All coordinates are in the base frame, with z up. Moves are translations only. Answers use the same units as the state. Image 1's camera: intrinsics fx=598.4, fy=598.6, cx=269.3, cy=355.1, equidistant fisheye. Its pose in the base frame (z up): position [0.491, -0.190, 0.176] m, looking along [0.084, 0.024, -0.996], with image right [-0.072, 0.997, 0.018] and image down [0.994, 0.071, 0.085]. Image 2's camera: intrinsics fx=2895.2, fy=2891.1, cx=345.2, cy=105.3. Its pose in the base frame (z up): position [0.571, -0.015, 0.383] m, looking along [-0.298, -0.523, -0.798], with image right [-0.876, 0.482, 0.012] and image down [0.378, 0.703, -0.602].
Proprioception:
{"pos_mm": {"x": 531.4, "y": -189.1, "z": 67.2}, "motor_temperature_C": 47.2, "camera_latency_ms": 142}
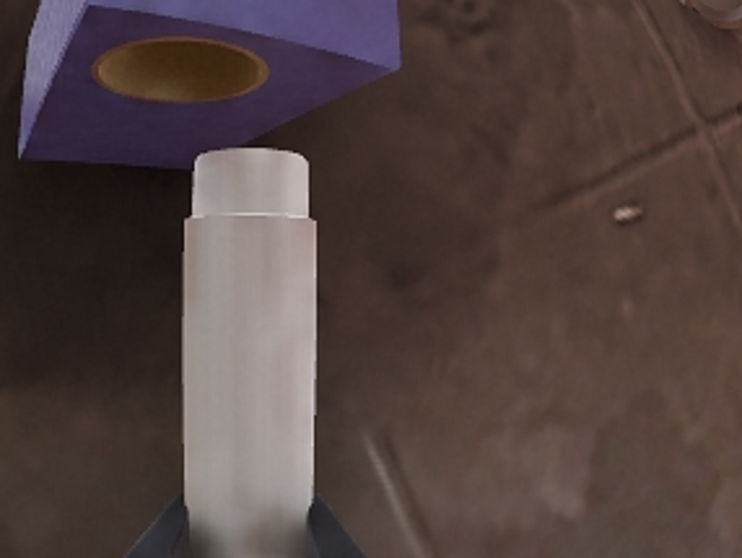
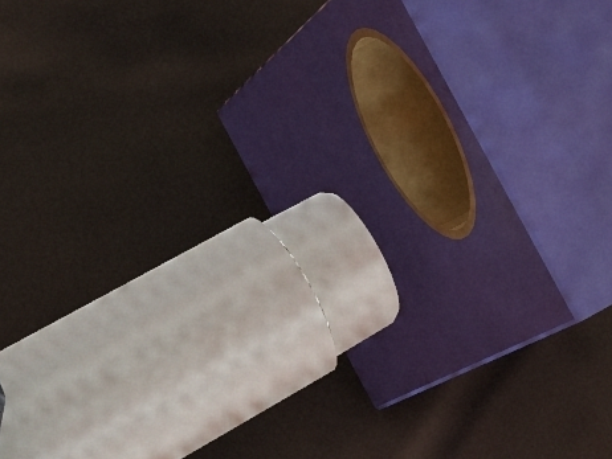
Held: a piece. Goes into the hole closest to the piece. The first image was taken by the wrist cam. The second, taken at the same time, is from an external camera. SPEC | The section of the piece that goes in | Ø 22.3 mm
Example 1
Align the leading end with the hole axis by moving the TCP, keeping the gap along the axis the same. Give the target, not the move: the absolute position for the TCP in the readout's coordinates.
{"x": 532.3, "y": -201.6, "z": 67.5}
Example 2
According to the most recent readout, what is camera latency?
142 ms
